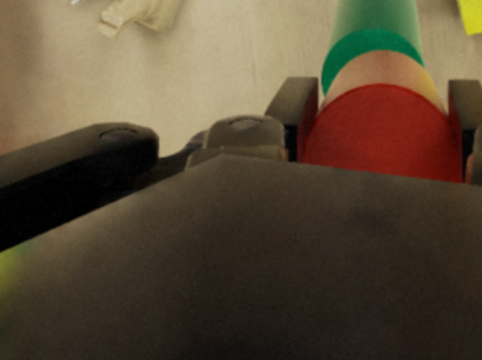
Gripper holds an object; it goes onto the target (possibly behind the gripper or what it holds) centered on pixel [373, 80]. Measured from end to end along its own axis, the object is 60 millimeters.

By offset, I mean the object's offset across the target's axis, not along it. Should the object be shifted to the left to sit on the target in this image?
Yes

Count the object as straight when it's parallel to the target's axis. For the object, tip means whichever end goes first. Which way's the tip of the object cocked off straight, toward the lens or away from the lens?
Away

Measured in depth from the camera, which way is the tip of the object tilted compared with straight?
Away from the camera

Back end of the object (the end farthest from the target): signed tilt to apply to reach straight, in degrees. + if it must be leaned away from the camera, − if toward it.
15°
